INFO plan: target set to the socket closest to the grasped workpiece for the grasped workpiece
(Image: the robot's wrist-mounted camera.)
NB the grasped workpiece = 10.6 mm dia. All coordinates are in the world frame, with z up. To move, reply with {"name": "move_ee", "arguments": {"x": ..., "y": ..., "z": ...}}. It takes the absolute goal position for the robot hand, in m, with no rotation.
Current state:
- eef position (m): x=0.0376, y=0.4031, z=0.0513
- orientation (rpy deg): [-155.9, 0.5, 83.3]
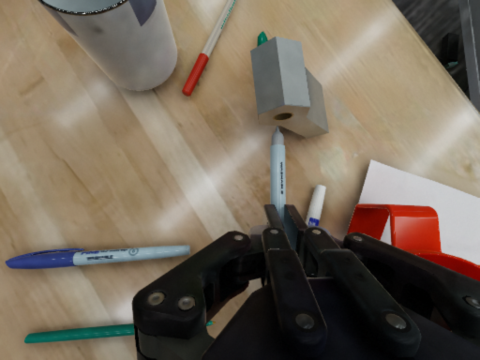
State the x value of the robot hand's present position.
0.0376 m
